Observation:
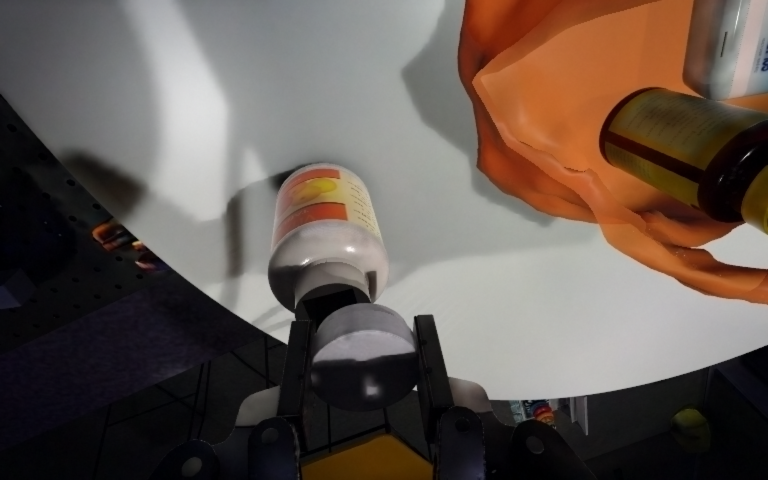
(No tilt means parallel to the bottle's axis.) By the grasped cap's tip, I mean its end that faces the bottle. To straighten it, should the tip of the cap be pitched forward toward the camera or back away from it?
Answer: The tip should be pitched forward toward the camera.
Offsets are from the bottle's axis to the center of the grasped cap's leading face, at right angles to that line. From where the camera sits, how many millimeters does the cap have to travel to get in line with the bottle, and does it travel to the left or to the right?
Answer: 10.0 mm, to the left
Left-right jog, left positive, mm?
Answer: 10.0 mm
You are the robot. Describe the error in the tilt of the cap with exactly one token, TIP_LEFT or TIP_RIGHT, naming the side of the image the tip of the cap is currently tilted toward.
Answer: TIP_RIGHT
